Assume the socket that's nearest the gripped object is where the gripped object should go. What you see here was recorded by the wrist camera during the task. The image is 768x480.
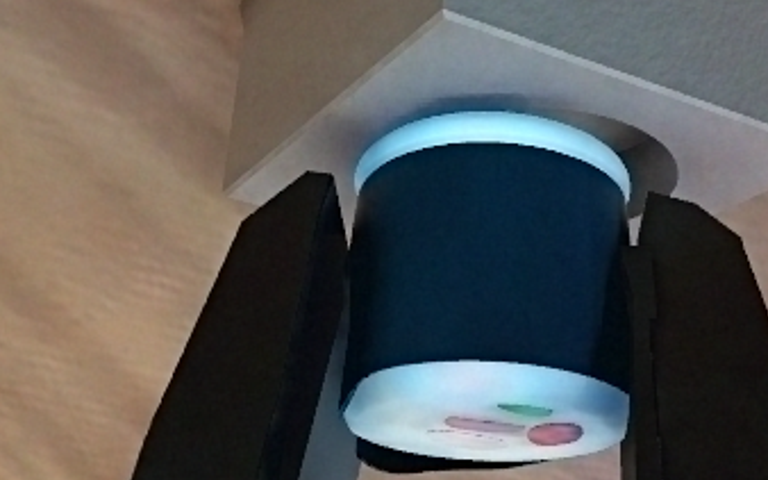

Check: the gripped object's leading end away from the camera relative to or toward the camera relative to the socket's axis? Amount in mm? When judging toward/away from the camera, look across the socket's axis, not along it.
toward, 7 mm
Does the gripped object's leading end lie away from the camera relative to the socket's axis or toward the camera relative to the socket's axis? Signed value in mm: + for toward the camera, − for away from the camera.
7
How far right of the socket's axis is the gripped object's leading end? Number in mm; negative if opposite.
-6
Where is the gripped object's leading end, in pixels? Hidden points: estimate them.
x=493, y=172
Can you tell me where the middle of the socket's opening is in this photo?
x=540, y=176
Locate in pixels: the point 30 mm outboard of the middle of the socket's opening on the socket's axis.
x=539, y=424
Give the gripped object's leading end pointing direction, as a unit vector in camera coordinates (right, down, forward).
[0.04, -0.87, 0.49]
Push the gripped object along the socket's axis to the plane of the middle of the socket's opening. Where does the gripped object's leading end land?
x=493, y=152
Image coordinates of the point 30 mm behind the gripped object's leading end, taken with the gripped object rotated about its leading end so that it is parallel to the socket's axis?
x=486, y=432
